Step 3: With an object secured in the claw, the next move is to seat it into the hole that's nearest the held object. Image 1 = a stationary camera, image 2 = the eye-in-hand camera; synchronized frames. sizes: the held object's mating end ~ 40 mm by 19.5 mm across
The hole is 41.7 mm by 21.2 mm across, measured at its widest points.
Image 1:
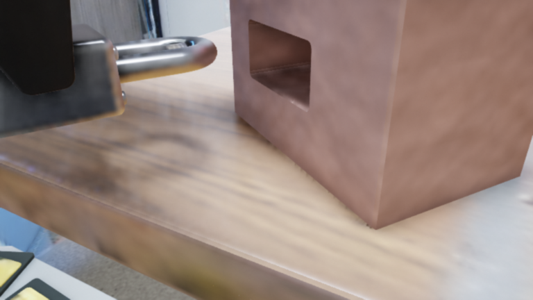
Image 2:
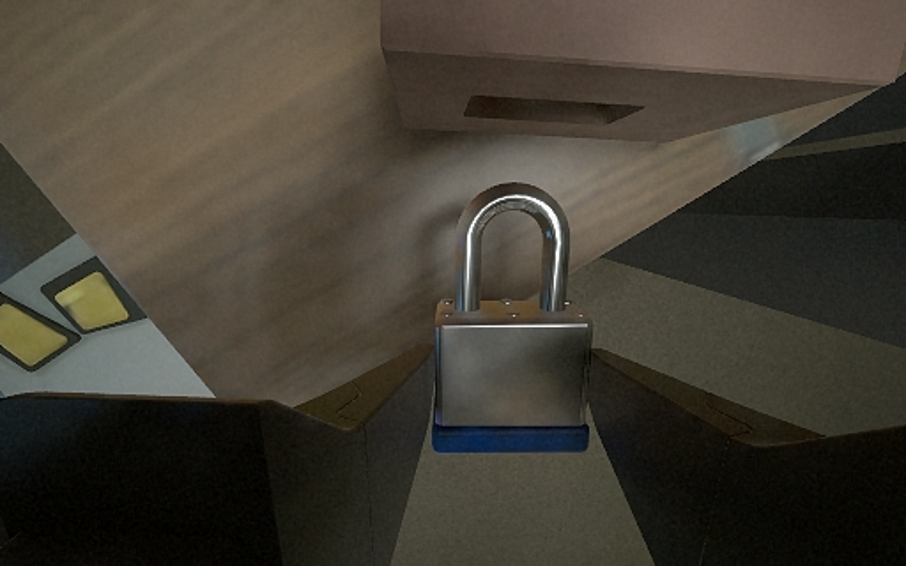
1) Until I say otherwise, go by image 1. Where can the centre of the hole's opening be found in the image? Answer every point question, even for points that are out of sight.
(275, 61)
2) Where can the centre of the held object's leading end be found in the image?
(213, 48)
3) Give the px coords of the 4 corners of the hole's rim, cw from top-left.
(248, 18), (311, 41), (309, 113), (249, 76)
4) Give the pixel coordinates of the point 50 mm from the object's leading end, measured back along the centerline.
(40, 72)
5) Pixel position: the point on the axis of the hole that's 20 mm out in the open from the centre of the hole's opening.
(218, 70)
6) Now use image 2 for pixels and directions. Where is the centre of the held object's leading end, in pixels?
(514, 182)
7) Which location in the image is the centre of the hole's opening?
(547, 112)
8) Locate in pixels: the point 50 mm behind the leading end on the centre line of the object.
(507, 366)
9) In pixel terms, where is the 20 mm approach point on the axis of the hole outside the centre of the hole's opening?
(540, 192)
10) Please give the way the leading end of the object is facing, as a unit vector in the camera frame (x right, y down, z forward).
[0.00, -0.98, -0.21]
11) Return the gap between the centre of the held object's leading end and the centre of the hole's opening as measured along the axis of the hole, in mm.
18.1 mm
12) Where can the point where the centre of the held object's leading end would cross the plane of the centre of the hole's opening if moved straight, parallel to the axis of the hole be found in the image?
(519, 104)
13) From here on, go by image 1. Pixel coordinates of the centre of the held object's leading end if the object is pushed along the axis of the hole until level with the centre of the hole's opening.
(264, 41)
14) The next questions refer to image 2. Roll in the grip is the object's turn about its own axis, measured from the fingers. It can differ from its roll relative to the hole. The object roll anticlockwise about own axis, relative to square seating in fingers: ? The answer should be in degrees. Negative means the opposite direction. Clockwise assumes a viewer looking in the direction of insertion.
-4
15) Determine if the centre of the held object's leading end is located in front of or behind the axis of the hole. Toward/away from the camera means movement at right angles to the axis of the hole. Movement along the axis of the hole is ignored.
In front
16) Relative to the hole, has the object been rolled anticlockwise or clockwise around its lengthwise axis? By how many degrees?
Anticlockwise, 4 degrees
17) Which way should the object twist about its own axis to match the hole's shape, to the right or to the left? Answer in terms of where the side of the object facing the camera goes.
Right
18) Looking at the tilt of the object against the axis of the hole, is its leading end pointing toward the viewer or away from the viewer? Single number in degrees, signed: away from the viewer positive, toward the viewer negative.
-1
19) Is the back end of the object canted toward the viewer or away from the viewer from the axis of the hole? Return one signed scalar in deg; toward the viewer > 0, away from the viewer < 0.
-1
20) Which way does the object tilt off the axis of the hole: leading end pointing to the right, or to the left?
Left
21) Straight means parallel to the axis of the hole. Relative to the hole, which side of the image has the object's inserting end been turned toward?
Left
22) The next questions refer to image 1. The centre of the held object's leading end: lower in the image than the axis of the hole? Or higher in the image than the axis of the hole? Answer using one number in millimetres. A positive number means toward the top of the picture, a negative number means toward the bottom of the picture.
7.0
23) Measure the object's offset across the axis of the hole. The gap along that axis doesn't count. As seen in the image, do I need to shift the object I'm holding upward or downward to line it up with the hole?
downward
